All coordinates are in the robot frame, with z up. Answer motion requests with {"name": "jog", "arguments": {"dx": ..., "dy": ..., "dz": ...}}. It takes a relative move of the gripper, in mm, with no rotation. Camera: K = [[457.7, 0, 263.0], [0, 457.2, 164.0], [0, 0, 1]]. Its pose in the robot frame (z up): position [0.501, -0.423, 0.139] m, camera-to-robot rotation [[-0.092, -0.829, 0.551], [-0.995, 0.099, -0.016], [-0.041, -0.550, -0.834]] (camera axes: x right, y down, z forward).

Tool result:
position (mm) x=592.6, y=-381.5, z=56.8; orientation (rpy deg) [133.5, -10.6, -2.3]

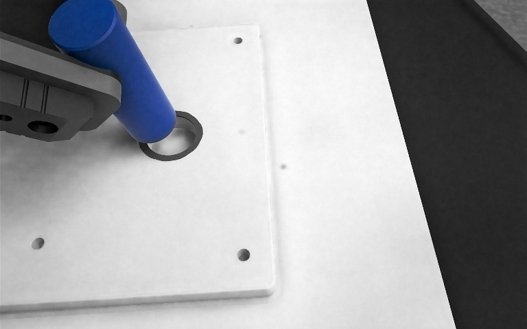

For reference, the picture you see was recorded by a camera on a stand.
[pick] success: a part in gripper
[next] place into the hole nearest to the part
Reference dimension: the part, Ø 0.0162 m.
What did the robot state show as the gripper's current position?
x=592.6, y=-381.5, z=56.8
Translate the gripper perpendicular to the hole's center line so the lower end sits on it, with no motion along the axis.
{"name": "jog", "arguments": {"dx": 0.8, "dy": -4.2, "dz": 0.0}}
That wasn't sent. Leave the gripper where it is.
{"name": "jog", "arguments": {"dx": 0.0, "dy": 0.0, "dz": 0.0}}
